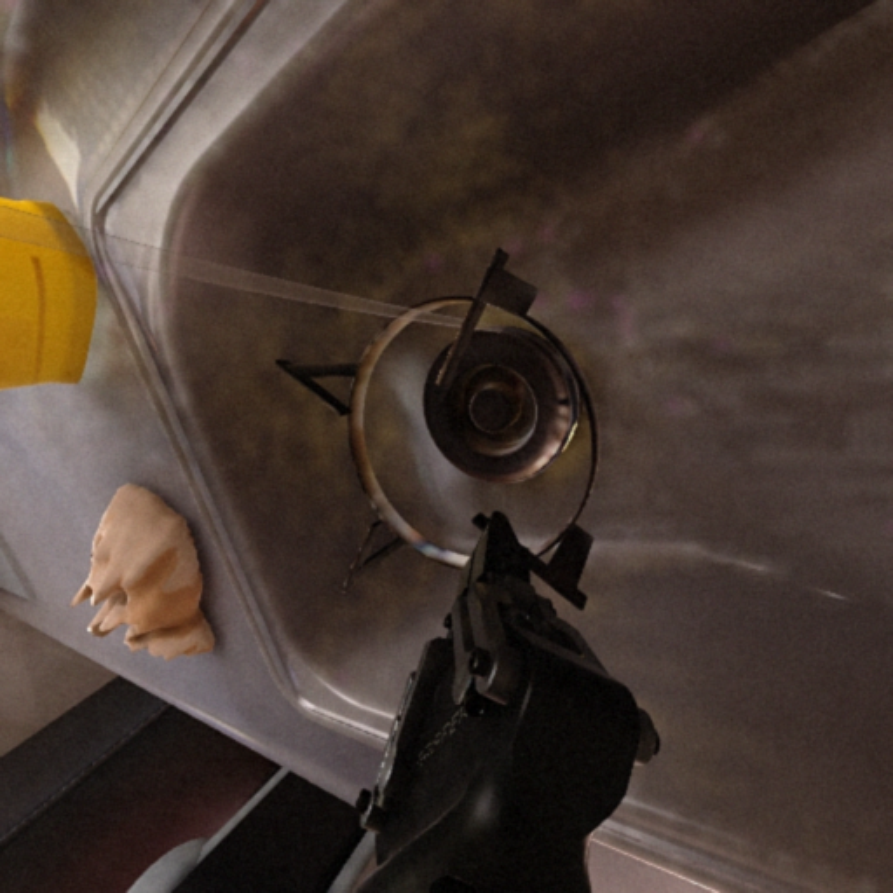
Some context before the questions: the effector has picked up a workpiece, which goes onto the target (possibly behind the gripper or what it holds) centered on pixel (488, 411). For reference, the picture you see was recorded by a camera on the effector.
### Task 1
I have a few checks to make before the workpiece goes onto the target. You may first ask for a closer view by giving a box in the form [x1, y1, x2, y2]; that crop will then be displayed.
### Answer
[220, 230, 660, 670]
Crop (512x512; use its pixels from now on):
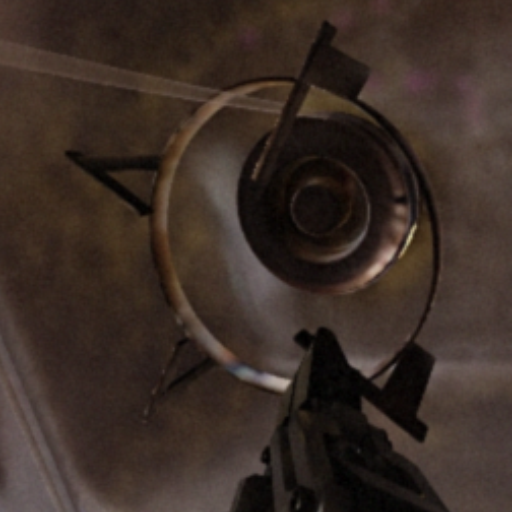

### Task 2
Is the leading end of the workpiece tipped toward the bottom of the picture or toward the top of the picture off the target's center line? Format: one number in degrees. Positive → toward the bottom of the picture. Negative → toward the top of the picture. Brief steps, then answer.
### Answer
Leading end at (278, 243)
50 mm back along its center line: (232, 262)
If it were straight, that would be at (235, 272)
The difference has a component of 8.5 px toward the top of the picture
At about 1.83 px/mm, that's 8.5 / 1.83 = 4.6 mm
Its tail end leans asin(4.6 / 50) = 5° that way, so its leading end points toward the bottom of the picture
Answer: 5
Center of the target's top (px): (313, 211)
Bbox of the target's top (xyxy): [250, 137, 386, 278]
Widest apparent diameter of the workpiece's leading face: 310 px
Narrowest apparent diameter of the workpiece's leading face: 271 px
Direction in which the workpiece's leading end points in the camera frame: [0.50, -0.21, 0.84]
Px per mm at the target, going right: 1.2

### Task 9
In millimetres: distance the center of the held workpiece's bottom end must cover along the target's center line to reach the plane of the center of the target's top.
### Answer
Unclear from this far: about 71 to 105 mm. A closer look would help.
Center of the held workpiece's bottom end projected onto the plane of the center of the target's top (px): (324, 214)
